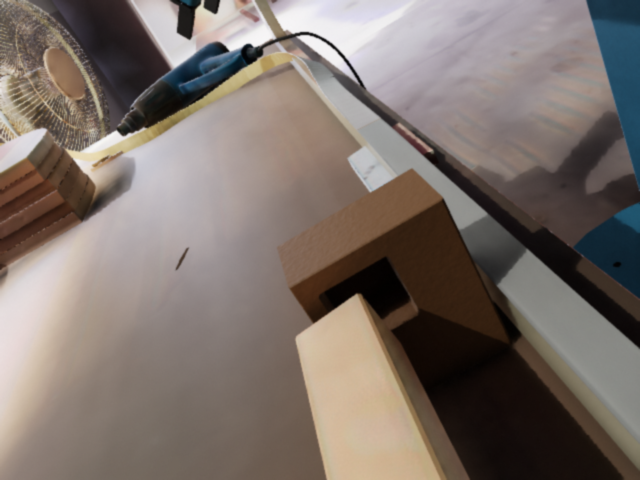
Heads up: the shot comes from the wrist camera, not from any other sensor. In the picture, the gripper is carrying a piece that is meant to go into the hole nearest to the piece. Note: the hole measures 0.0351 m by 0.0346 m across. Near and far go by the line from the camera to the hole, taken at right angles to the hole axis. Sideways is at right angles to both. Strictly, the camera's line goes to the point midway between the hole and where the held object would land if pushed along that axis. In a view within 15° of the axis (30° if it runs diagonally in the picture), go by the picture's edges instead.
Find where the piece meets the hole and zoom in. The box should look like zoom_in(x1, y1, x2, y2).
zoom_in(110, 100, 490, 480)
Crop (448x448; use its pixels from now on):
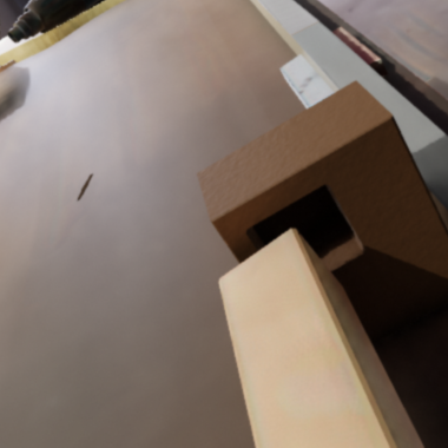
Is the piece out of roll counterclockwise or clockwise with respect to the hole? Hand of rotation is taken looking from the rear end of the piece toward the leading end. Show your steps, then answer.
Across its leading end, its midline runs from (244, 309) to (319, 257)
Matched to the hole, that would run from (241, 305) to (321, 260)
So it's rolled about 7° counterclockwise
So: Counterclockwise
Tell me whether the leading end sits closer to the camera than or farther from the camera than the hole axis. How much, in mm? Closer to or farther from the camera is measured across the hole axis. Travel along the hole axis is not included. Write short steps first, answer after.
Leading end at (281, 283), hole at (306, 241)
Gap along the axis ≈ 9.5 mm
Pushed straight in, it lands at (275, 268)
Its miss has a component of 11.8 px farther from the camera
Scale that way ≈ 2.23 px/mm
Offset = 11.8 / 2.23 = 5.3 mm
So: 5.3 mm farther
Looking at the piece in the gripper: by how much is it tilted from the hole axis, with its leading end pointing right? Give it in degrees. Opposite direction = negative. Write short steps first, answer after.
Leading end at (281, 283)
50 mm back along its center line: (315, 375)
If it were straight, that would be at (319, 377)
The difference has a component of 3.1 px left
At about 3.36 px/mm, that's 3.1 / 3.36 = 0.9 mm
Its rear end leans asin(0.9 / 50) = 1° that way, so its leading end points right
So: 1
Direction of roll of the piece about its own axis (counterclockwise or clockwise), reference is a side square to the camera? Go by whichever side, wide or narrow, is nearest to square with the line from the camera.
Counterclockwise
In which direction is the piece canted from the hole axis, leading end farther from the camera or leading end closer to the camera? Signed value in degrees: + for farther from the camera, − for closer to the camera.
2
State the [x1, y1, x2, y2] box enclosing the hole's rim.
[244, 182, 366, 296]
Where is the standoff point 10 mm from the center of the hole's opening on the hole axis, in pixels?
(314, 255)
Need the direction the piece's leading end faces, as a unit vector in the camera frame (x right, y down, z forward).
[-0.16, -0.40, 0.90]
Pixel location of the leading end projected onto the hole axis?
(313, 255)
